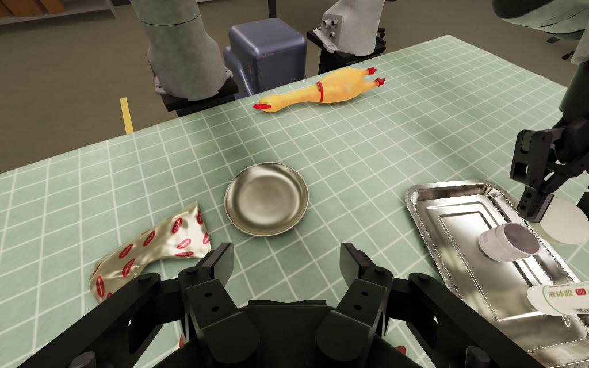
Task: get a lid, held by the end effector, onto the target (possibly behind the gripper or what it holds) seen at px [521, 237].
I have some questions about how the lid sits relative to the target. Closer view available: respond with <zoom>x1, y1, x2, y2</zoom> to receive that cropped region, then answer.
<zoom>439, 170, 589, 320</zoom>
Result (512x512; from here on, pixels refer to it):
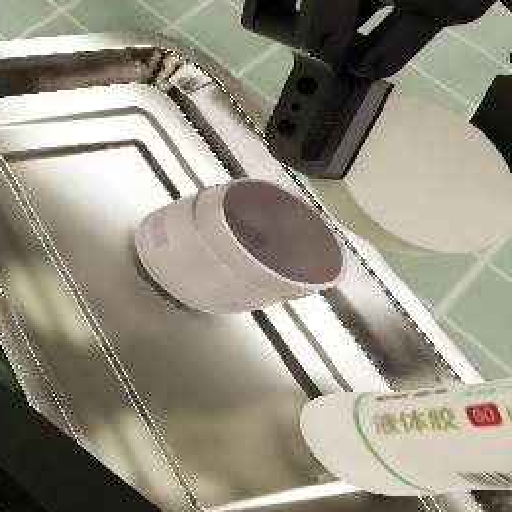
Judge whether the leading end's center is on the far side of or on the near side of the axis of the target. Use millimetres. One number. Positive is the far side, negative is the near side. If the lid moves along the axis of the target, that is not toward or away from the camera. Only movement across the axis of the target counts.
6
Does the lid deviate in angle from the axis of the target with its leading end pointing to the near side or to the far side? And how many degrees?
far side, 11.0 degrees
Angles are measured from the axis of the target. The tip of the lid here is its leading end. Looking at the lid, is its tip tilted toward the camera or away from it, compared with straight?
away
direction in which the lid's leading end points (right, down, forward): [0.08, 0.29, 0.95]
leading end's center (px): [387, 176]
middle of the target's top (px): [281, 230]
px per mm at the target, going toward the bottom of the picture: 3.2
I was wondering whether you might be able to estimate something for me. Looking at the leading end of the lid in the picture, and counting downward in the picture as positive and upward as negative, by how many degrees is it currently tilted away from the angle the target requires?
-13.9°
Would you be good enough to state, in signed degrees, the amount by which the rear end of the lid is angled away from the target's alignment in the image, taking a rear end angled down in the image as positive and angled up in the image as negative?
+13.9°
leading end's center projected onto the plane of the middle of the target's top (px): [280, 214]
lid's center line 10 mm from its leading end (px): [421, 173]
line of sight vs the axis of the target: 52.1 degrees
